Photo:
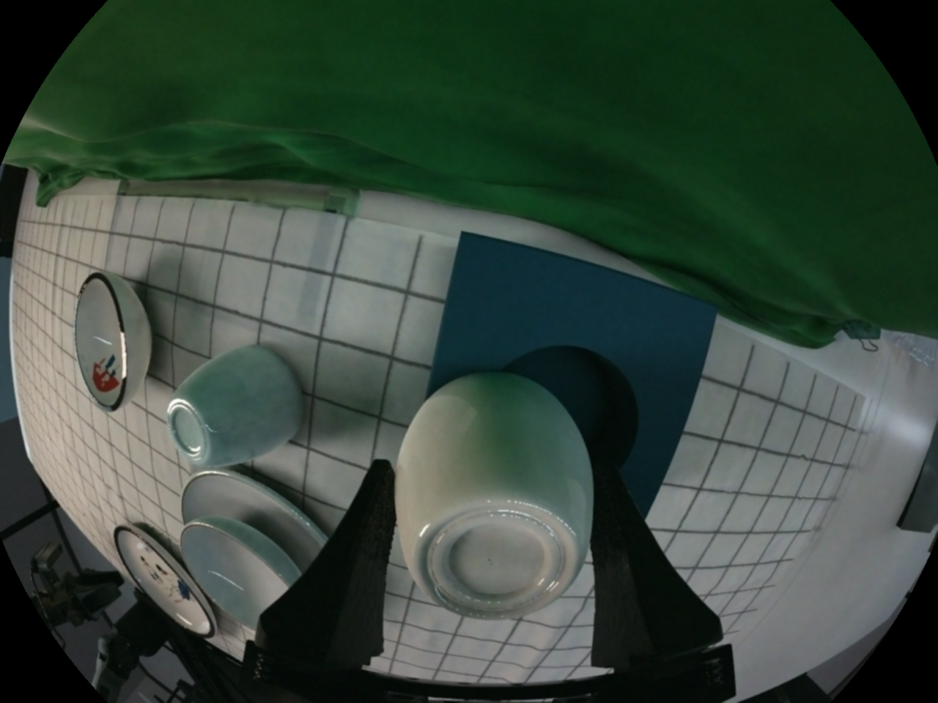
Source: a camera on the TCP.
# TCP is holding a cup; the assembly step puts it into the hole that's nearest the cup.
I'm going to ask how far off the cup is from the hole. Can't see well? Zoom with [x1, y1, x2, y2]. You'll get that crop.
[240, 220, 680, 660]
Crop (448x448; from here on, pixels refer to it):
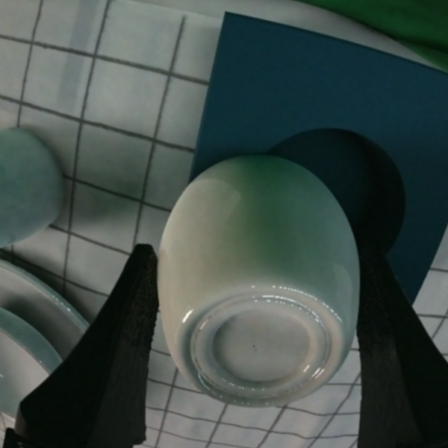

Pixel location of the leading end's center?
[255, 241]

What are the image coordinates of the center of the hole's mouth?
[323, 216]

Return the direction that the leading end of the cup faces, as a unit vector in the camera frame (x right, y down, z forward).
[0.04, -0.07, 1.00]

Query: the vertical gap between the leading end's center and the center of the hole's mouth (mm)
2.9 mm

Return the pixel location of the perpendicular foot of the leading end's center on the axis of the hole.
[325, 219]

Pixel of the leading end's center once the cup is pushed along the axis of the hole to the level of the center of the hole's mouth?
[255, 238]

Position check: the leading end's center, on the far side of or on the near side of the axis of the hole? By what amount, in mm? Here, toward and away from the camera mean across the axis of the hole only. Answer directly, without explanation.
Far side, 2.2 mm

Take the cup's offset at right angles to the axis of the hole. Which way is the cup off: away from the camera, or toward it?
away

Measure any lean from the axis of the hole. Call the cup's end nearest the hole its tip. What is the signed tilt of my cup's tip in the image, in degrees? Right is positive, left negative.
-2°

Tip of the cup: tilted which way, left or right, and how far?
2° to the left

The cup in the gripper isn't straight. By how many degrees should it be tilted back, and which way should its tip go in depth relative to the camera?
4°, tip toward the camera

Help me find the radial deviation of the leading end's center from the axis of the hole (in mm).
31.2 mm
